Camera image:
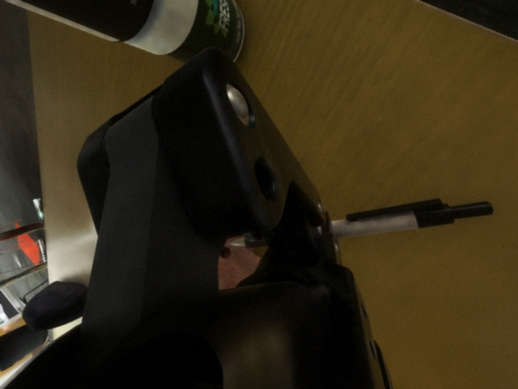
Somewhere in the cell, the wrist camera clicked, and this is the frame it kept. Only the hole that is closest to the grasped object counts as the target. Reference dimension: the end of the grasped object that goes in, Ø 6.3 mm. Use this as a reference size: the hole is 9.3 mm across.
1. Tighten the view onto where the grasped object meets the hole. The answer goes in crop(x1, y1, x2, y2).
crop(180, 210, 280, 310)
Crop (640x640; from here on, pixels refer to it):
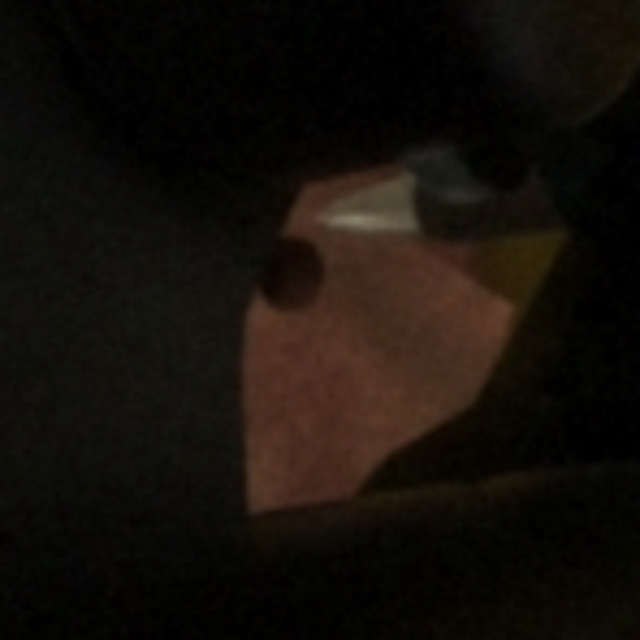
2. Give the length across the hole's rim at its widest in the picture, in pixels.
77 px
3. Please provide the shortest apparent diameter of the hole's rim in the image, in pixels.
67 px
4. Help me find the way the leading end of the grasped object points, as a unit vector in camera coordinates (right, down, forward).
[-0.80, 0.24, 0.55]
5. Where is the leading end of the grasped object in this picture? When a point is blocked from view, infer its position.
(319, 218)
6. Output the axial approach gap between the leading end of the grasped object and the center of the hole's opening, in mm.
8.8 mm
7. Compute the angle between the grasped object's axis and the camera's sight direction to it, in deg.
46 degrees
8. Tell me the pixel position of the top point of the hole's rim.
(286, 235)
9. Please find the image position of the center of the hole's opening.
(290, 273)
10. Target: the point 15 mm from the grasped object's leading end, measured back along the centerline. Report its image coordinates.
(412, 205)
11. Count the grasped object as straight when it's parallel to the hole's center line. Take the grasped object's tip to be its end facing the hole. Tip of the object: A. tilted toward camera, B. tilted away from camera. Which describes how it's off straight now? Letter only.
A
